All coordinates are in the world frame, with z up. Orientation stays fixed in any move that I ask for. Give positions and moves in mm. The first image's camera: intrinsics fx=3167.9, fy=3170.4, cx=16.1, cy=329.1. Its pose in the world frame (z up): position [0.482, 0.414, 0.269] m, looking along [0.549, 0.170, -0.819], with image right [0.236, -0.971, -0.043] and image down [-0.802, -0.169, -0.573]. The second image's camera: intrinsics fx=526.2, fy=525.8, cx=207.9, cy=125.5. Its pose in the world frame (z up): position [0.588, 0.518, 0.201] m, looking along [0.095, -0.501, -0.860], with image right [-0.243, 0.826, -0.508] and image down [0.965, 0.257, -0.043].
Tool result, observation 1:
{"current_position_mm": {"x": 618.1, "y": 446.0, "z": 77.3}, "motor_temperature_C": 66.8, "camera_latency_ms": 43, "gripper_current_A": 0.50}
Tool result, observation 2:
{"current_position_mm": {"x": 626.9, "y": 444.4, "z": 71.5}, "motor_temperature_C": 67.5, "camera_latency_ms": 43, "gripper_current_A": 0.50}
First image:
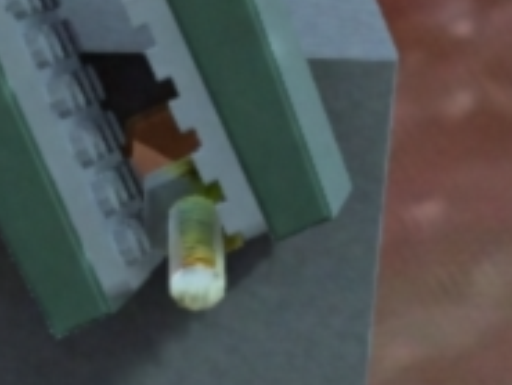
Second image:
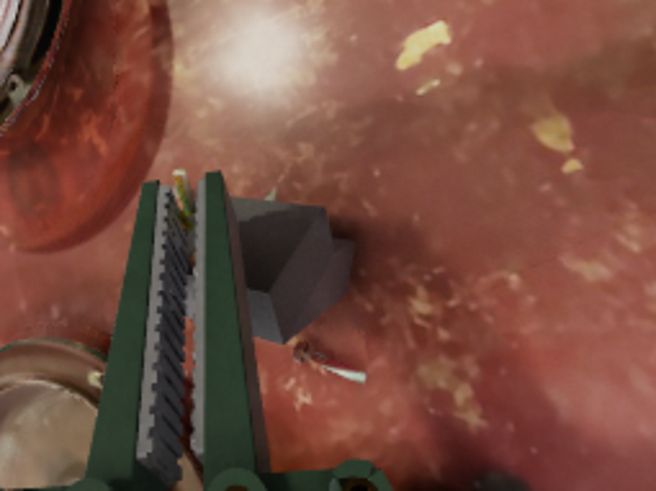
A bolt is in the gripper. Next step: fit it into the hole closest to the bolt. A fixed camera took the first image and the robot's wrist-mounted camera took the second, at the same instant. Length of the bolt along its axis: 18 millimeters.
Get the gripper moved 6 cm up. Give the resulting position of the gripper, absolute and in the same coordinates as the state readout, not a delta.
{"x": 626.9, "y": 444.4, "z": 131.5}
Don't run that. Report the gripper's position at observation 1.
{"x": 618.1, "y": 446.0, "z": 77.3}
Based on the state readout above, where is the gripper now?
{"x": 626.9, "y": 444.4, "z": 71.5}
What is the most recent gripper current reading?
0.50 A
